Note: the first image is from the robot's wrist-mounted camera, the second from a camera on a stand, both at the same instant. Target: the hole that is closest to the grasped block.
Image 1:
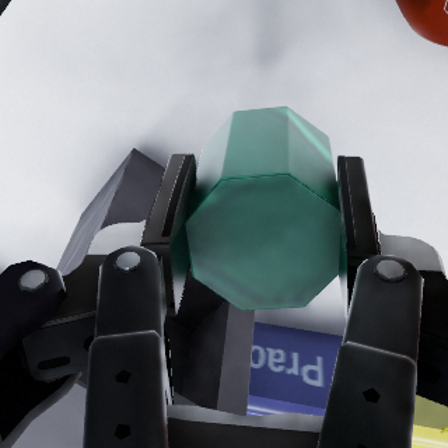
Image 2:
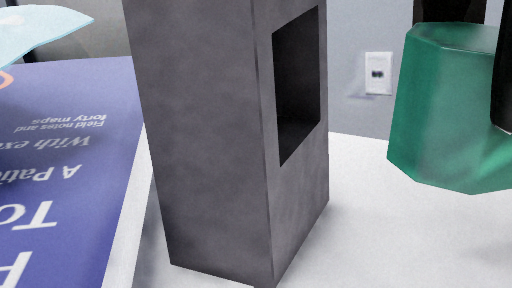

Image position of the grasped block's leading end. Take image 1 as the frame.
[224, 246]
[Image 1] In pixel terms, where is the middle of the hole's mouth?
[169, 317]
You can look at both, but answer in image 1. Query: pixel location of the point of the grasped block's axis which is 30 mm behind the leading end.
[292, 173]
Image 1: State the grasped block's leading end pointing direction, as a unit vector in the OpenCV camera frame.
[-0.57, 0.73, 0.36]
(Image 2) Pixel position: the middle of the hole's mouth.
[299, 83]
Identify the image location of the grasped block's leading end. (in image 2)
[400, 92]
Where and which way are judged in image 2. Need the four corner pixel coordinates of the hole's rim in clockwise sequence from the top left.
[271, 33], [318, 3], [320, 120], [279, 168]
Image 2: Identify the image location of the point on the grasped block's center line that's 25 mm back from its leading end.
[486, 107]
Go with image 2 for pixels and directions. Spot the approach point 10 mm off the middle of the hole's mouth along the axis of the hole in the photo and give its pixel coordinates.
[328, 85]
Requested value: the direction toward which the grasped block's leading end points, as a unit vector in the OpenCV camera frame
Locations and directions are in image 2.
[-0.90, -0.22, 0.38]
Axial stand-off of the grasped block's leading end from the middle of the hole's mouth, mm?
32.2 mm
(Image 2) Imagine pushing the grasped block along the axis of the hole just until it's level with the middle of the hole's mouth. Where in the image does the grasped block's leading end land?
[302, 84]
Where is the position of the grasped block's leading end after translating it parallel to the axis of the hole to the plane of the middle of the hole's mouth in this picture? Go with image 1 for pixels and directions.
[162, 308]
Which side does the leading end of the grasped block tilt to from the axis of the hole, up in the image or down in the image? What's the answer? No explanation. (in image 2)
up
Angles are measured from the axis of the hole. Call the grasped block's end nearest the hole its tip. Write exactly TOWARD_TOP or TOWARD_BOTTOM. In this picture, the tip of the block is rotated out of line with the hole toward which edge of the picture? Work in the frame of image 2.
TOWARD_TOP
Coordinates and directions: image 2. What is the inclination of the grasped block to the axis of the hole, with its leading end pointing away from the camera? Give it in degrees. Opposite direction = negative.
-1
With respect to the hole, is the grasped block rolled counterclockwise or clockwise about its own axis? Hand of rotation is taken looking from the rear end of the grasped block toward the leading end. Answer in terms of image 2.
clockwise
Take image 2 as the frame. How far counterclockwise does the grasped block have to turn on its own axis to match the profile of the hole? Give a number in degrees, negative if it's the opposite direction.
3
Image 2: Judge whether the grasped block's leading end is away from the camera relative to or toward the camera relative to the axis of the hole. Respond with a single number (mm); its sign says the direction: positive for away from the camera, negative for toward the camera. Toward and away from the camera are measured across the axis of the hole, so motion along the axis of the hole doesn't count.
3.2
